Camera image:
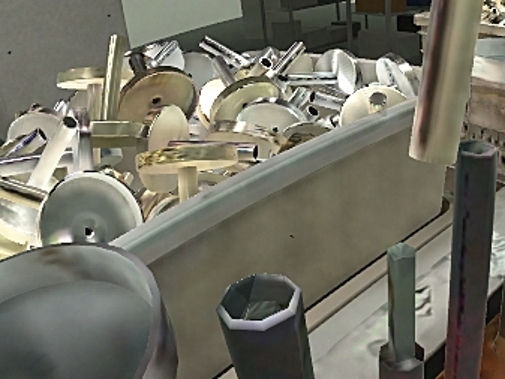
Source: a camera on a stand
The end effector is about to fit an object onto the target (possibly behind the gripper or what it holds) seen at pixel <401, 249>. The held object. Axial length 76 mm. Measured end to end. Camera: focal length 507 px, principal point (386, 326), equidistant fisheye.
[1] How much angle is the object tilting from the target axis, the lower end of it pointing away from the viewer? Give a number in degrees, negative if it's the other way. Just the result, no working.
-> -10

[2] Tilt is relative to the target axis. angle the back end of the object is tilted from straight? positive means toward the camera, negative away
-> -10°

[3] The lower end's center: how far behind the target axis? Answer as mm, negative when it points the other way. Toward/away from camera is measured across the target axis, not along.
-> 3.0

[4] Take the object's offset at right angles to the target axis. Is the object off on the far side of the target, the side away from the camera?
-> Yes

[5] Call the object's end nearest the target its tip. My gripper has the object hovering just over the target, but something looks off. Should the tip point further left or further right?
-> Further right.

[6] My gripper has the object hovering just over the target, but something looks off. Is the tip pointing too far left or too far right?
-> Too far left.

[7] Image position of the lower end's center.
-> (432, 157)

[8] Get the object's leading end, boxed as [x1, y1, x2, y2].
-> [408, 151, 455, 164]

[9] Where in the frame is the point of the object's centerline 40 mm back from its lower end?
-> (456, 6)

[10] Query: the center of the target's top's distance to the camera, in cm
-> 14.5 cm

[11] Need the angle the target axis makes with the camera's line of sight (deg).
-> 56 deg

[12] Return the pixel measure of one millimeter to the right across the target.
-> 3.5

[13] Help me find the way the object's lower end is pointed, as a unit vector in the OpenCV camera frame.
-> [-0.13, 0.83, 0.54]

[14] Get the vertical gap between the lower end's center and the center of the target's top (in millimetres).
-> 27.3 mm

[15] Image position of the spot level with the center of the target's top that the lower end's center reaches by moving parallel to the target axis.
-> (430, 244)

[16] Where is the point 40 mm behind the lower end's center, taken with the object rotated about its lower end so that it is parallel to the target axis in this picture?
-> (433, 4)
